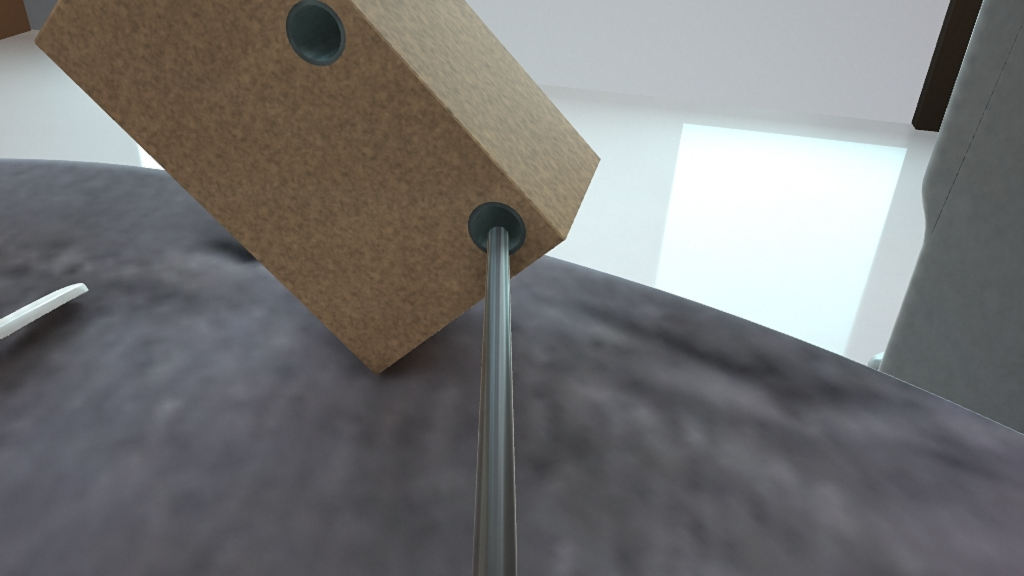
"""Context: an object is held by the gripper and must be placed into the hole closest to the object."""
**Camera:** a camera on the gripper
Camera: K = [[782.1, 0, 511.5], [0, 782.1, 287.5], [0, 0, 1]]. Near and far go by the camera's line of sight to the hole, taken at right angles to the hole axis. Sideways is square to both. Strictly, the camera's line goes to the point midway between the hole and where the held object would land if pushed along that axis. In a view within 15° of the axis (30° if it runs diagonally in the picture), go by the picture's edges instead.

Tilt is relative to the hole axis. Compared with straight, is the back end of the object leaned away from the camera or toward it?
Toward the camera

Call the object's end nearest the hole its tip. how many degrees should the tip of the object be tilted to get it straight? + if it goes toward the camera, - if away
+7°

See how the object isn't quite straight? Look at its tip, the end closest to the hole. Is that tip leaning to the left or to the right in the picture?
Left

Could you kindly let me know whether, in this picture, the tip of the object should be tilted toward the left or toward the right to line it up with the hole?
The tip should be tilted toward the right.
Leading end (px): (498, 233)
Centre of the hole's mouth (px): (496, 229)
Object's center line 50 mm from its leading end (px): (496, 398)
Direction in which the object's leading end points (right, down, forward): [-0.01, -0.51, 0.86]

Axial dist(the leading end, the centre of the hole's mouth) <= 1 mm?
Yes
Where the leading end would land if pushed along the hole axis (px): (499, 231)
